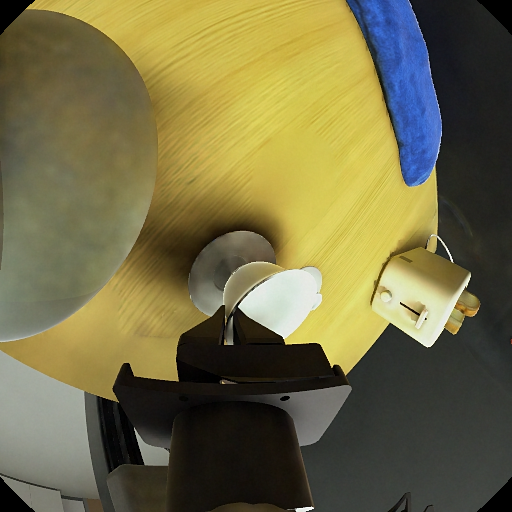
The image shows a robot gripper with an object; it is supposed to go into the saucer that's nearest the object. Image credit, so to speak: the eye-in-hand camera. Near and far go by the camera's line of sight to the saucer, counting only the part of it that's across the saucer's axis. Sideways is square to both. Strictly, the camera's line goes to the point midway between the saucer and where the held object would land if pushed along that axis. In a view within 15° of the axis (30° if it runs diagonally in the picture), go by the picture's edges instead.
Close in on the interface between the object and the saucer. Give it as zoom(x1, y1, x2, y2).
zoom(160, 180, 310, 330)
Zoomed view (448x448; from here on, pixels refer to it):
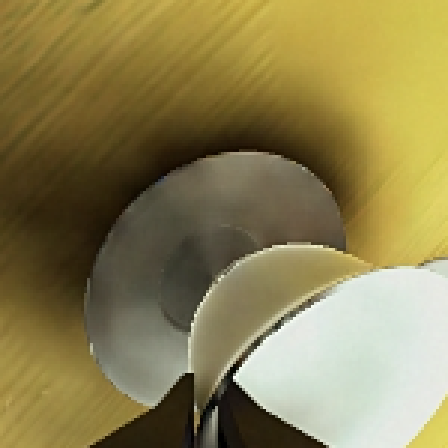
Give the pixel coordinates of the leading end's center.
(253, 299)
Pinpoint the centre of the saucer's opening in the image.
(227, 293)
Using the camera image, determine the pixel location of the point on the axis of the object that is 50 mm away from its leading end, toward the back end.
(339, 401)
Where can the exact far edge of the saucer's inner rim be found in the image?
(292, 358)
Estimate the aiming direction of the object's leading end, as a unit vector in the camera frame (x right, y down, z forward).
[-0.50, -0.48, 0.72]
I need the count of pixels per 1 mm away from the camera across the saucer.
2.5
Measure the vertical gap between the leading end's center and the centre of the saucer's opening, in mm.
2.8 mm
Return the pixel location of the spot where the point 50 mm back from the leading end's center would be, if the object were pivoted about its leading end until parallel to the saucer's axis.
(341, 386)
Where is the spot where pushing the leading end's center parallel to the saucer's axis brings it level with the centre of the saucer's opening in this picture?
(248, 294)
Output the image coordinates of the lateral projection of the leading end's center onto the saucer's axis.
(231, 297)
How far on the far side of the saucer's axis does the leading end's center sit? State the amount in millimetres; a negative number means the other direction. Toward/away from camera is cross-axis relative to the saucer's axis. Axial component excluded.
6.8
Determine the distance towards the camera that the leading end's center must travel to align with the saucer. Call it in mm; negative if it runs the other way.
6.8
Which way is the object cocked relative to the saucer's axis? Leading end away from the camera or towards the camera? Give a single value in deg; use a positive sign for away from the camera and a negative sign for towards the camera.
-4.9
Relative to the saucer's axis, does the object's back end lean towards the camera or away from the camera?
Away
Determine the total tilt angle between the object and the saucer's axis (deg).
6.1°
